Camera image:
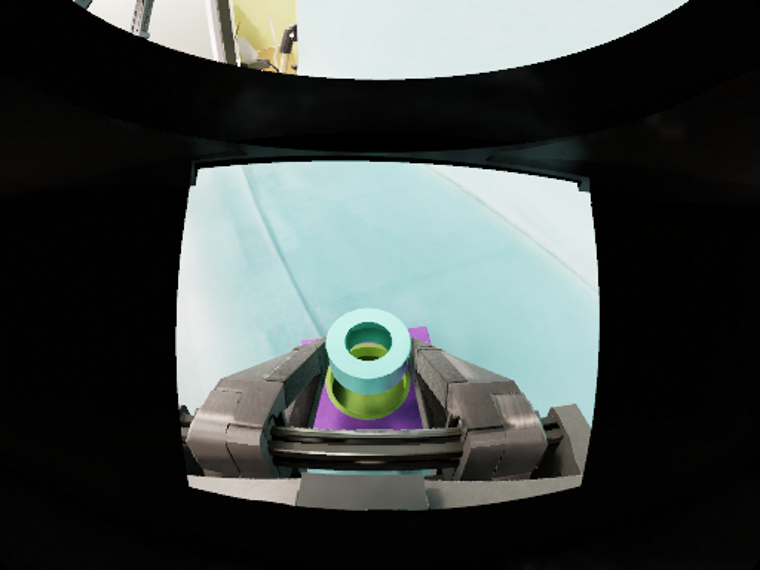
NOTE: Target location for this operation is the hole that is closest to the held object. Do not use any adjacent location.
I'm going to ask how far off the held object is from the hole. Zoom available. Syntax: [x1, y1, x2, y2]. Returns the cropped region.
[290, 280, 440, 430]
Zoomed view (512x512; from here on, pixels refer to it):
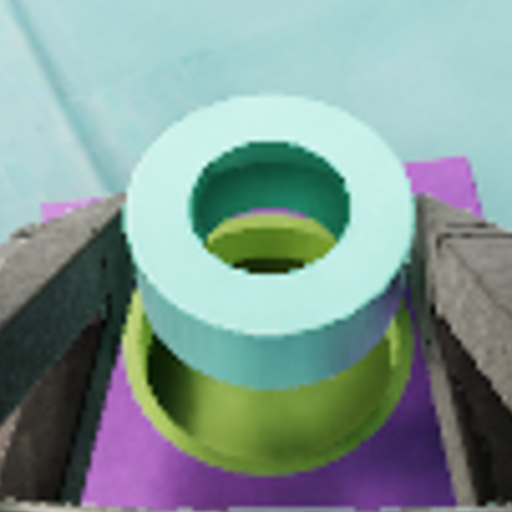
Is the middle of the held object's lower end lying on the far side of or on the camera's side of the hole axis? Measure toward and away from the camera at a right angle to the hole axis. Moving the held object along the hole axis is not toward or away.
far side
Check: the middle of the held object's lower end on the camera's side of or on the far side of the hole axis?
far side
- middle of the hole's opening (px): (268, 337)
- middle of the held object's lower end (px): (270, 270)
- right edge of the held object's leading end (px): (403, 263)
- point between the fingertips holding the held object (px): (272, 220)
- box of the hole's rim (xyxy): [139, 226, 398, 459]
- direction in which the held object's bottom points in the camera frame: [-0.02, 0.69, 0.72]
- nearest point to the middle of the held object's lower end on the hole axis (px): (265, 298)
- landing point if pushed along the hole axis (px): (272, 311)
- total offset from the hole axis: 5.2 mm
